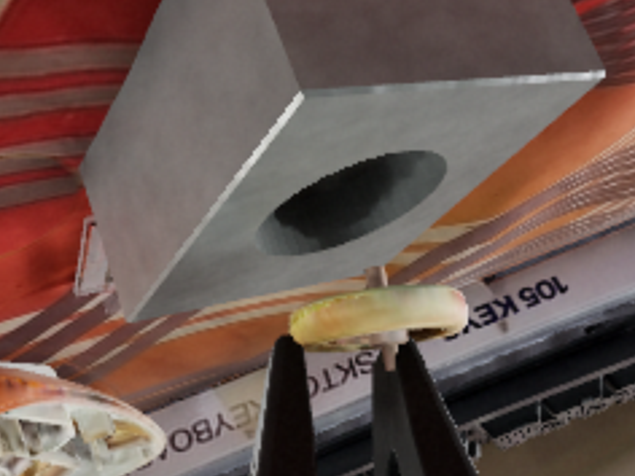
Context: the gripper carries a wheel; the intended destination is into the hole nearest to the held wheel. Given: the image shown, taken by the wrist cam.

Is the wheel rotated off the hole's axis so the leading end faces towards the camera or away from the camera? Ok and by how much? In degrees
4° towards
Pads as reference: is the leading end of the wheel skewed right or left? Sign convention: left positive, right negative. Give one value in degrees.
5
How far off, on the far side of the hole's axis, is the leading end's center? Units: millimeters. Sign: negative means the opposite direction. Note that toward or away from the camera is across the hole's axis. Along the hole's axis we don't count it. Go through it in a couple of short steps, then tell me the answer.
Leading end at [374, 268], hole at [352, 207]
Gap along the axis ≈ 6.5 mm
Pushed straight in, it lands at [357, 225]
Its miss has a component of 19.6 px away from the camera
Scale that way ≈ 2.26 px/mm
Offset = 19.6 / 2.26 = 8.7 mm
Answer: 8.7
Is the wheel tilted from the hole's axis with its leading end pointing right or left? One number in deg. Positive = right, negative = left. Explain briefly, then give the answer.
Leading end at [374, 268]
10 mm back along its center line: [383, 340]
If it were straight, that would be at [401, 335]
The difference has a component of 18.8 px left
At about 7.43 px/mm, that's 18.8 / 7.43 = 2.5 mm
Its rear end leans asin(2.5 / 10) = 14° that way, so its leading end points right
Answer: 14
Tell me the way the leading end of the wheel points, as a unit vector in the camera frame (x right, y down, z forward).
[-0.12, -0.96, 0.24]
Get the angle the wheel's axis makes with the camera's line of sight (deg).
80
